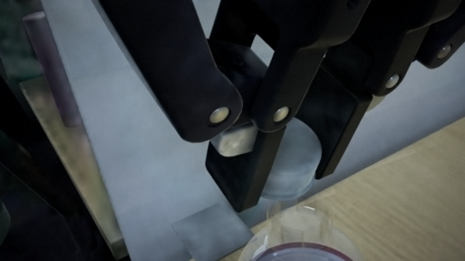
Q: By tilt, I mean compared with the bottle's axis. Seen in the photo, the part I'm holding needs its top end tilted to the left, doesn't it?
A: Yes
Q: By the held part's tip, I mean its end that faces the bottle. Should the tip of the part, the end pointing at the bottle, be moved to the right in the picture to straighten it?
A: Yes
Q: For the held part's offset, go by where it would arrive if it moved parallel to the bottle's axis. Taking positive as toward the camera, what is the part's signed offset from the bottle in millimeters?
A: +9 mm
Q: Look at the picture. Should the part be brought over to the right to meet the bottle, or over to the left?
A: right
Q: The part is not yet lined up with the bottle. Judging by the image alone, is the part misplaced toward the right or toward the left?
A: Toward the left
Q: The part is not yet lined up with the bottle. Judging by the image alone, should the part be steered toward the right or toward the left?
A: Toward the right
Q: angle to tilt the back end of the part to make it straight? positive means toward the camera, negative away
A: -11°
